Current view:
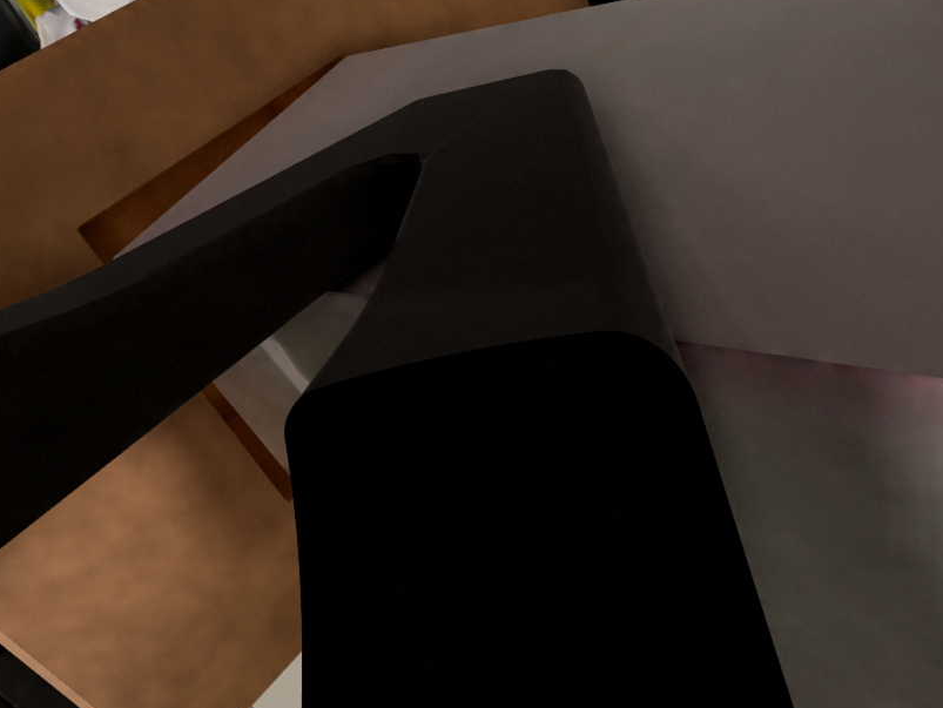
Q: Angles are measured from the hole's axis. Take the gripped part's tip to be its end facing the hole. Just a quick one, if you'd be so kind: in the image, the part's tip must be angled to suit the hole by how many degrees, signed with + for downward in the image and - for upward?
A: -8.0°
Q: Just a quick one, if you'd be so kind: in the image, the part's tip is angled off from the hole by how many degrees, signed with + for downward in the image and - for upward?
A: +8.0°
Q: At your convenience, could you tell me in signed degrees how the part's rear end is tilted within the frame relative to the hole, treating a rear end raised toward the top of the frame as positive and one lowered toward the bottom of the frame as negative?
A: +8.0°
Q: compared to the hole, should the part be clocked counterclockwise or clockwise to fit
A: clockwise
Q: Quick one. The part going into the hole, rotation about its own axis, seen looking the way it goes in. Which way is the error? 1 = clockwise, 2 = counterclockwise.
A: 2
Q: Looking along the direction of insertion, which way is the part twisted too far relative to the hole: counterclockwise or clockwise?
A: counterclockwise
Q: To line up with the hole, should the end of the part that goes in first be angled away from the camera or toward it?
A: away
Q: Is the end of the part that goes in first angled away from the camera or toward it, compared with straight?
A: toward
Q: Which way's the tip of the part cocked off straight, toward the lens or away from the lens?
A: Toward
